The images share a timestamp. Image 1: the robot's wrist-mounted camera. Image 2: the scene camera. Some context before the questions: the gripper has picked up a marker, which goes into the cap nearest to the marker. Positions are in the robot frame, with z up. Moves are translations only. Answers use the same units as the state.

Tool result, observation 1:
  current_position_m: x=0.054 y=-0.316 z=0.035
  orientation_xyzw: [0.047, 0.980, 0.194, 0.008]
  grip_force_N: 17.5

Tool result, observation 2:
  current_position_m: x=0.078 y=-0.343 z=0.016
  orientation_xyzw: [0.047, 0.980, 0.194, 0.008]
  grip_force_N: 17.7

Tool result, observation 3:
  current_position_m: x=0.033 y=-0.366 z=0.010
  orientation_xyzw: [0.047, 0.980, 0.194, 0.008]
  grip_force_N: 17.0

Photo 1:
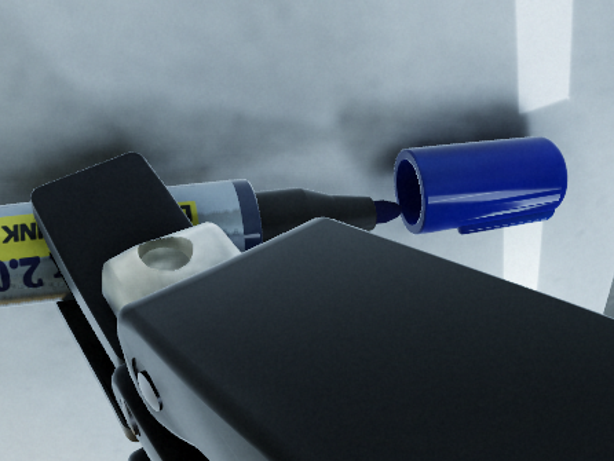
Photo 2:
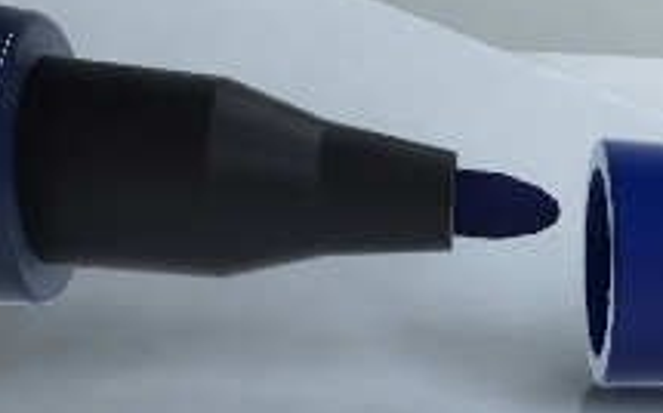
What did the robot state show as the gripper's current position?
x=0.033 y=-0.366 z=0.010

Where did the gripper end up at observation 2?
x=0.078 y=-0.343 z=0.016

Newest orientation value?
[0.047, 0.980, 0.194, 0.008]

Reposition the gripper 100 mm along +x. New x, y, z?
x=0.133 y=-0.366 z=0.010
